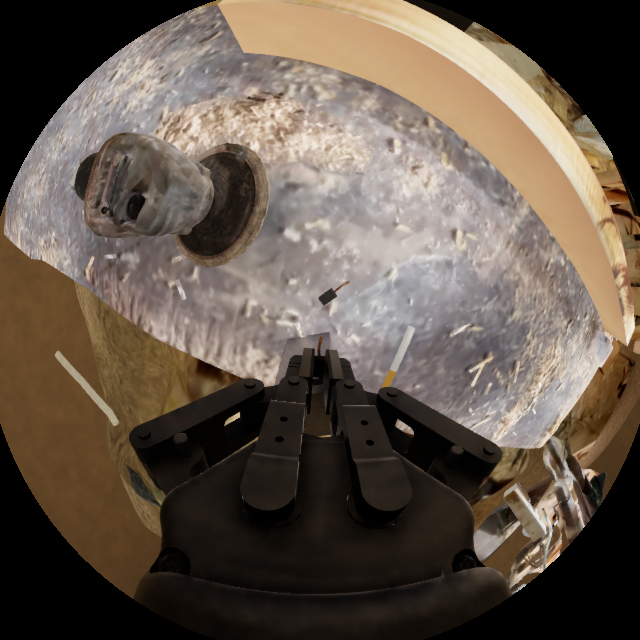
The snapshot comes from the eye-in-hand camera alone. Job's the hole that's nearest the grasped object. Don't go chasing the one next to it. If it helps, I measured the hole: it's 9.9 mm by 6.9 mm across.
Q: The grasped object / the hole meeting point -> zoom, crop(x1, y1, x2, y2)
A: crop(270, 320, 370, 420)
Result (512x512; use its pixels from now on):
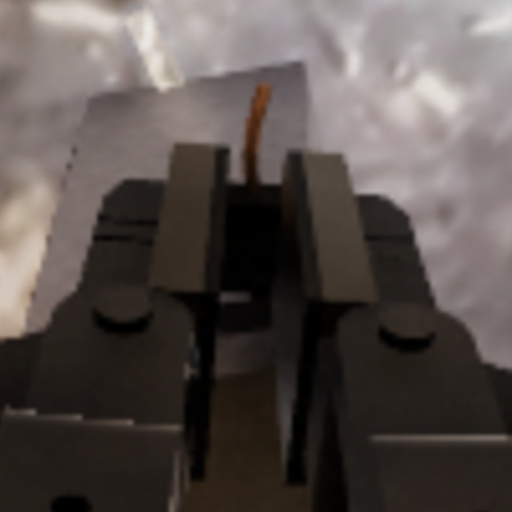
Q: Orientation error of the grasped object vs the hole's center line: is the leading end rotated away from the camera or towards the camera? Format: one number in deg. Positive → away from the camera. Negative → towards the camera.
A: 5
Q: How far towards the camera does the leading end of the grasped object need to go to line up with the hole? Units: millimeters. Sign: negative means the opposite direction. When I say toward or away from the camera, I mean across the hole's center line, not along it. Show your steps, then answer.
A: Leading end at (245, 283), hole at (249, 315)
Gap along the axis ≈ 2.9 mm
Pushed straight in, it lands at (249, 300)
Its miss has a component of 14.1 px away from the camera
Scale that way ≈ 4.66 px/mm
Offset = 14.1 / 4.66 = 3.0 mm
Answer: 3.0
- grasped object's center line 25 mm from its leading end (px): (261, 115)
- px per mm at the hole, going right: 8.0
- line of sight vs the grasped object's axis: 51°
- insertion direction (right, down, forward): [0.19, 0.91, 0.38]
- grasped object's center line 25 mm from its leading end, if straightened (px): (203, 112)
